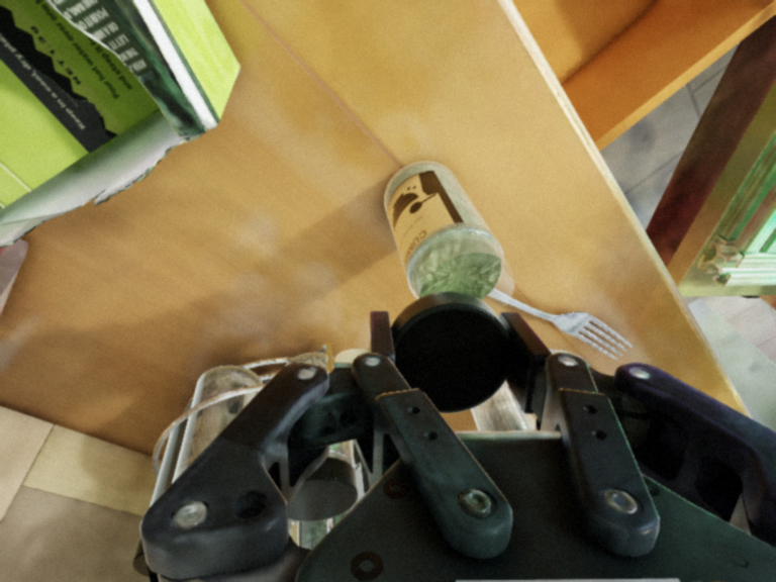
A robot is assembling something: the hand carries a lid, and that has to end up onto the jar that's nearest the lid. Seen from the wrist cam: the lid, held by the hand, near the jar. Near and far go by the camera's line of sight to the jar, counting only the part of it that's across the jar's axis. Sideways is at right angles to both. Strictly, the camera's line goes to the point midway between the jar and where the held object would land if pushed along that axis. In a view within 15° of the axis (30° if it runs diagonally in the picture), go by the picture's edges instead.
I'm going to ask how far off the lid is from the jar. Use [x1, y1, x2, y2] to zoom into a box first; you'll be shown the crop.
[330, 160, 550, 380]
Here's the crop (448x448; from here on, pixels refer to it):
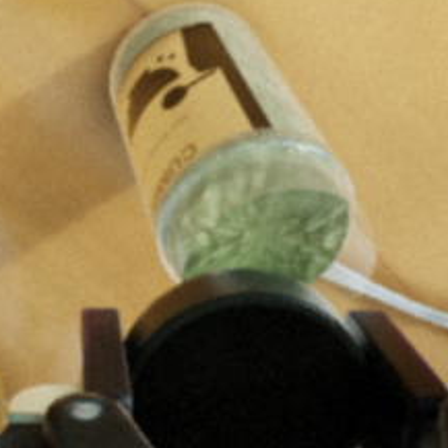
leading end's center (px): (235, 378)
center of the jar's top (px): (262, 238)
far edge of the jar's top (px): (285, 297)
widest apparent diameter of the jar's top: 179 px
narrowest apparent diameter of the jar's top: 134 px
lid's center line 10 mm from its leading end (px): (244, 405)
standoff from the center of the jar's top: 2.91 cm
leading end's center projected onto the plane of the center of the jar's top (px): (200, 282)
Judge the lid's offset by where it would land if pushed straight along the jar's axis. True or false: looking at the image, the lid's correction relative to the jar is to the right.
True
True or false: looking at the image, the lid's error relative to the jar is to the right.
False
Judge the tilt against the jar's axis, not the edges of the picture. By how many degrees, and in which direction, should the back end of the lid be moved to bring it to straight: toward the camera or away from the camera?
18.2°, away from the camera
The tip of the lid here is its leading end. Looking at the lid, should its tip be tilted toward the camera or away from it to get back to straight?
toward
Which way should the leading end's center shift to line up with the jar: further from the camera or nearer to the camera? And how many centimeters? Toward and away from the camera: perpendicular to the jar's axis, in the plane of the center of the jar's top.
0.50 cm nearer
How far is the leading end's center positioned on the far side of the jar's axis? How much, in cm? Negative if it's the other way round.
0.50
